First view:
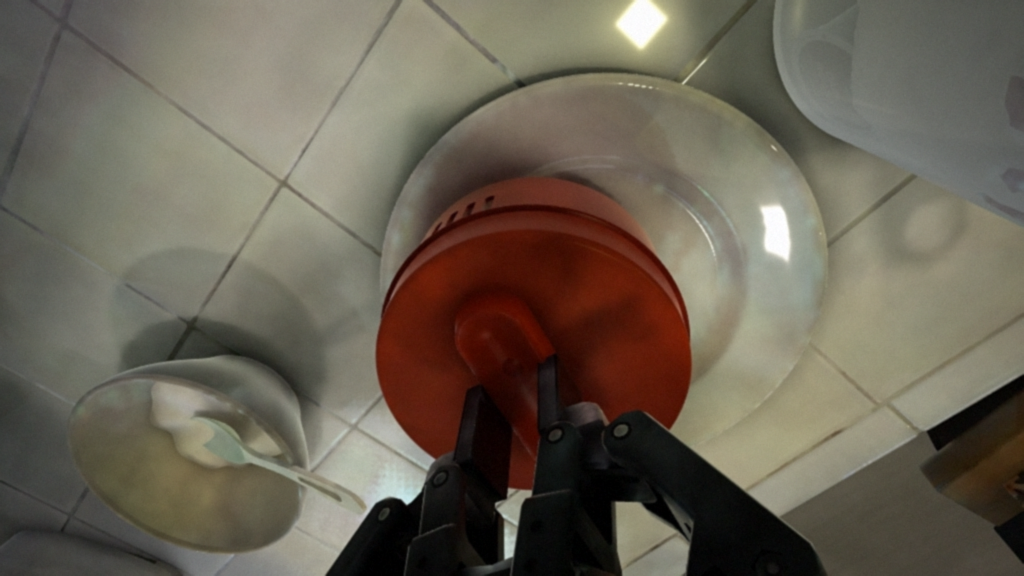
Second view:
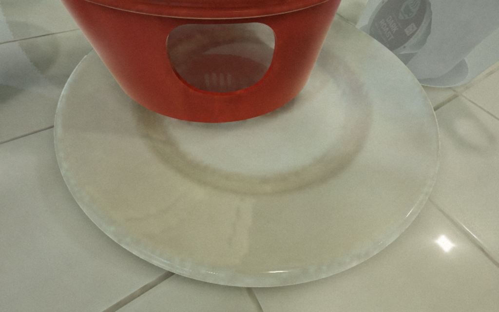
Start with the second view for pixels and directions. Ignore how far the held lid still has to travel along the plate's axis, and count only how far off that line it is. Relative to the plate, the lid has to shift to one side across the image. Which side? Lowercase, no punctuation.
right
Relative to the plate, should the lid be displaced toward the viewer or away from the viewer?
Toward the viewer
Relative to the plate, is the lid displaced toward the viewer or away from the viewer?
Away from the viewer
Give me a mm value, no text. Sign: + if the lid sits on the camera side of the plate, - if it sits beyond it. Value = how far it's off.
-18
